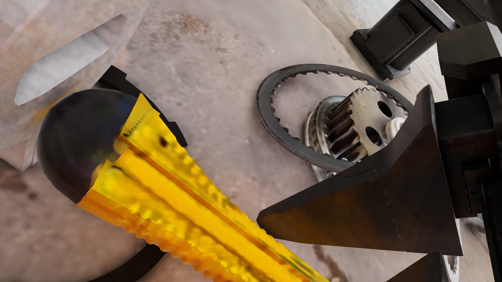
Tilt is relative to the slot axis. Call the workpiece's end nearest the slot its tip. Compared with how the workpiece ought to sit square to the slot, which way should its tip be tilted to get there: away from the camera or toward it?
Away from the camera
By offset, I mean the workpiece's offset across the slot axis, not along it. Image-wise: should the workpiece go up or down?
Up
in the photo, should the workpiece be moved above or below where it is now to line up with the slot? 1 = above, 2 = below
1
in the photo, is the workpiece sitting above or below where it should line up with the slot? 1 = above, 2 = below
2
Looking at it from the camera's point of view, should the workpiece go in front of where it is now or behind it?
front
